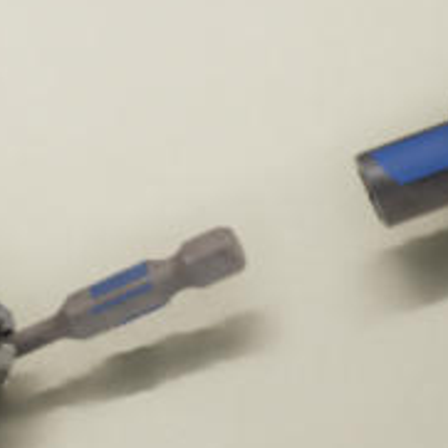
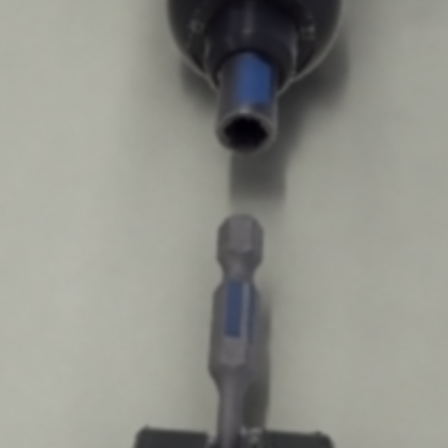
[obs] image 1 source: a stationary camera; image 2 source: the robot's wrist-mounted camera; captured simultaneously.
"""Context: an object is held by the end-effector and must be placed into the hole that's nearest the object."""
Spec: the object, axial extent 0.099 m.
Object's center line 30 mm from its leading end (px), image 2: (230, 402)
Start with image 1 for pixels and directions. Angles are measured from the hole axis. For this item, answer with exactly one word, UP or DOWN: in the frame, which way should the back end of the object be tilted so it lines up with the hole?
UP
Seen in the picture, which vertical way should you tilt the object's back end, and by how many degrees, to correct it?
Up, 4°
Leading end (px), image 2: (241, 223)
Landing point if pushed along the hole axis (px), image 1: (371, 197)
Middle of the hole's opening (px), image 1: (369, 192)
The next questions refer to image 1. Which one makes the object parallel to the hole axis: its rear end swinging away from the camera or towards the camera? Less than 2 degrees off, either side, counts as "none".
Towards
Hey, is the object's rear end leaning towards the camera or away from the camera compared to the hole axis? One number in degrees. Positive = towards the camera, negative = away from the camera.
-4
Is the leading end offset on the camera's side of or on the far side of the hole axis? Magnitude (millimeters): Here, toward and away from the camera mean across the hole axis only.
Far side, 0.3 mm
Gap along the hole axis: 19.1 mm
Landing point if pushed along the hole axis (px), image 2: (246, 136)
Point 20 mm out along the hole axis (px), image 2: (239, 225)
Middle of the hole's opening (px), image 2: (245, 134)
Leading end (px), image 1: (237, 245)
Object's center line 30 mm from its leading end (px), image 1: (51, 329)
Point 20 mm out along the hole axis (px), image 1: (229, 243)
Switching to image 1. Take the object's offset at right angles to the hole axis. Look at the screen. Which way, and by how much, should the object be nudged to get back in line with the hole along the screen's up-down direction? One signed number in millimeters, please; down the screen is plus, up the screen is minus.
-0.6 mm
